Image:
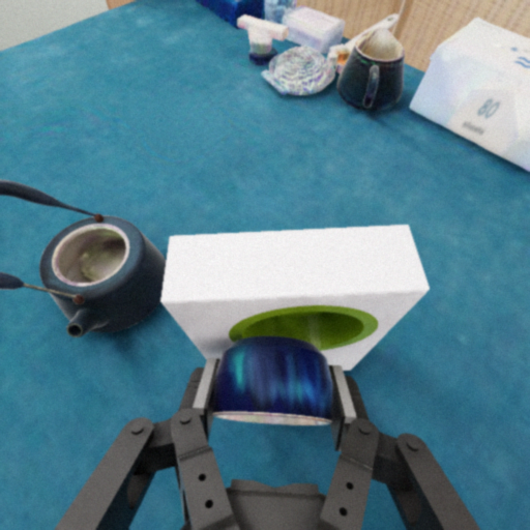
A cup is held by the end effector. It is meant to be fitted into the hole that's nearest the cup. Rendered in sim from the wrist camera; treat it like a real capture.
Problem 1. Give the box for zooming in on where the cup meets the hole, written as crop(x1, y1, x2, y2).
crop(110, 230, 400, 520)
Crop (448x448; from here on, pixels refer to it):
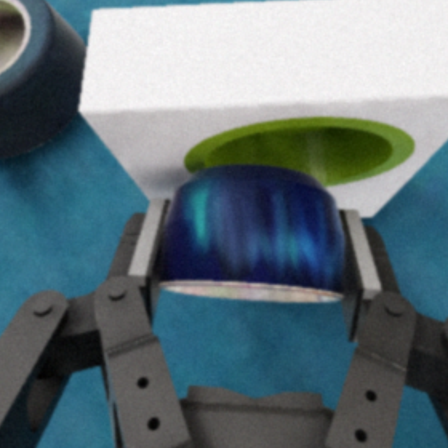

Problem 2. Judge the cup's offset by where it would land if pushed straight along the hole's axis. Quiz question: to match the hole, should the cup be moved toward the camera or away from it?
Toward it

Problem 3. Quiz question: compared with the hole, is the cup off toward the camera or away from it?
Away from it

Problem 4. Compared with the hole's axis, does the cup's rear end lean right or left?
Left

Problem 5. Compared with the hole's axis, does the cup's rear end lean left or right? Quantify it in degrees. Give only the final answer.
5.6 degrees left

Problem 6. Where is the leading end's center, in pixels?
x=255, y=183

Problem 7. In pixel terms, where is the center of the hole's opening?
x=297, y=161

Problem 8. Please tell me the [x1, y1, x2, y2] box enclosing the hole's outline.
[204, 126, 393, 186]

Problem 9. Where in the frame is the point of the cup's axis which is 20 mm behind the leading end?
x=252, y=240

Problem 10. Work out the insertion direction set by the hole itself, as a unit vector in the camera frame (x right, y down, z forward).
[-0.04, -0.86, 0.50]

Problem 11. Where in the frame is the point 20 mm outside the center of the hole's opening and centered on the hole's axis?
x=303, y=220

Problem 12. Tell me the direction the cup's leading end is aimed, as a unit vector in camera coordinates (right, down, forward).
[0.06, -0.87, 0.50]

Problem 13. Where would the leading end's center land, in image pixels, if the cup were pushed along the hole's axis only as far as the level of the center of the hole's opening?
x=254, y=174
